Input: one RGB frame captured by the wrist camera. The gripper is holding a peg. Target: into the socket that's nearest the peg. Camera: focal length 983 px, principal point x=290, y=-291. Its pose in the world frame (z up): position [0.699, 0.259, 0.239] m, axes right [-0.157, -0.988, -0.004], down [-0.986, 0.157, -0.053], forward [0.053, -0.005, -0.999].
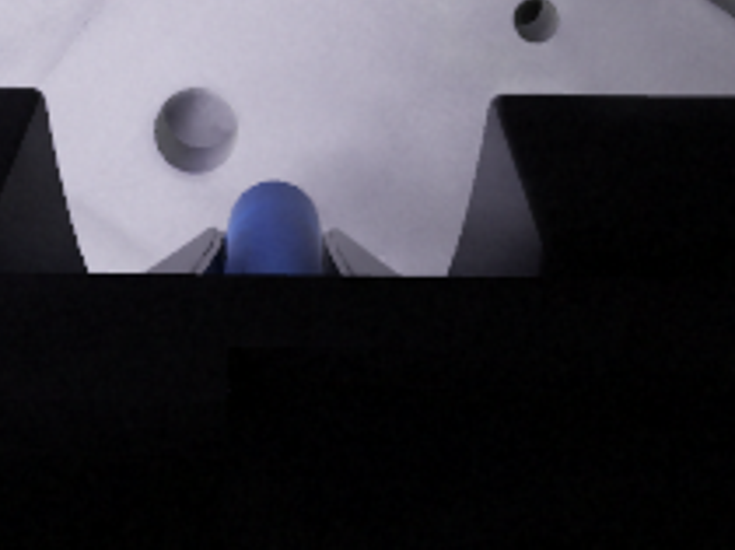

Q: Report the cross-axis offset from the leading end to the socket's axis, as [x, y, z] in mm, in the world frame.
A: [8.1, 15.2, 0.0]
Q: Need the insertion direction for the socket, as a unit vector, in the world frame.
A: [0.00, 0.00, -1.00]
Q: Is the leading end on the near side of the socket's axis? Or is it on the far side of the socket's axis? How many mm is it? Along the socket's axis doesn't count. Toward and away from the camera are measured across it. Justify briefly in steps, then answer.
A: Leading end at x=274, y=228, socket at x=196, y=131
Gap along the axis ≈ 29.3 mm
Pushed straight in, it lands at x=277, y=159
Its miss has a component of 15.8 px to the far side
Scale that way ≈ 5.06 px/mm
Offset = 15.8 / 5.06 = 3.1 mm
=> 3.1 mm to the far side
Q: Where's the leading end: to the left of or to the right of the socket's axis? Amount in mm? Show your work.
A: Leading end at x=274, y=228, socket at x=196, y=131
Gap along the axis ≈ 29.3 mm
Pushed straight in, it lands at x=277, y=159
Its miss has a component of 83.8 px right
Scale that way ≈ 4.95 px/mm
Offset = 83.8 / 4.95 = 16.9 mm
=> 16.9 mm right
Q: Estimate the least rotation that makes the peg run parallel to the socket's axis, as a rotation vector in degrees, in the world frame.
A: [-1, -5, 0]
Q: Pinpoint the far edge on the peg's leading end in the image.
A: x=266, y=278
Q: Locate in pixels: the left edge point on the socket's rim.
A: x=155, y=124
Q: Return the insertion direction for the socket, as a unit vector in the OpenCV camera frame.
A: [0.00, 0.05, 1.00]
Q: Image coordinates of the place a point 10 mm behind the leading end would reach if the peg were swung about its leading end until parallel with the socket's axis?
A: x=272, y=257
